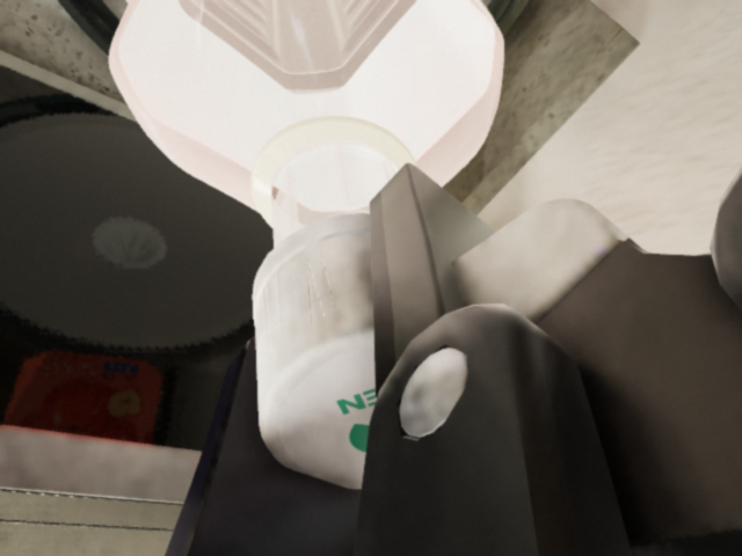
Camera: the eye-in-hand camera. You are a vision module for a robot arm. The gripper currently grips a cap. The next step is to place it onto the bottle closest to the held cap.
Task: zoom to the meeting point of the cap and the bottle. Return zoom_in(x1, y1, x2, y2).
zoom_in(120, 120, 490, 490)
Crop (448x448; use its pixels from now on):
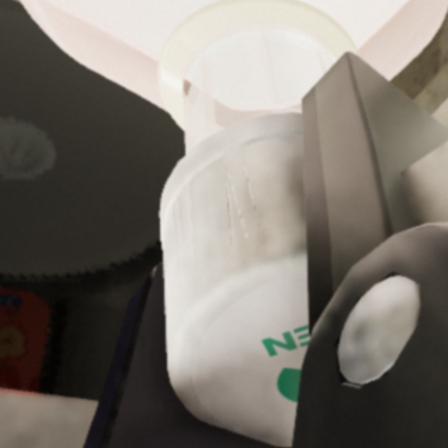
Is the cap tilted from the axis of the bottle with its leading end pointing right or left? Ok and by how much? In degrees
left, 1.7 degrees
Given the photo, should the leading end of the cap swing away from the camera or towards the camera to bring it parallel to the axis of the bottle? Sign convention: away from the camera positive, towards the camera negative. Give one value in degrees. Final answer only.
-9.1
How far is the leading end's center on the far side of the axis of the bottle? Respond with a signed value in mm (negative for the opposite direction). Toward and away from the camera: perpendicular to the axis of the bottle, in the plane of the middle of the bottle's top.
-1.7
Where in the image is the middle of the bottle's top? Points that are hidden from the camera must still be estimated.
[280, 177]
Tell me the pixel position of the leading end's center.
[286, 217]
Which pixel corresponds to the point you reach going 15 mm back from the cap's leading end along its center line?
[305, 306]
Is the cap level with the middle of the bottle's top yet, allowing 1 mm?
no
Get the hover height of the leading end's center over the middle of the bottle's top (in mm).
8.7 mm
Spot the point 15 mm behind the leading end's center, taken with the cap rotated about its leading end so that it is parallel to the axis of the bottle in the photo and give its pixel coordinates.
[303, 320]
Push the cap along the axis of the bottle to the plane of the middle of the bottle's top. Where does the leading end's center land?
[278, 168]
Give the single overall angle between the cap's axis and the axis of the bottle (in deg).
9.3 degrees
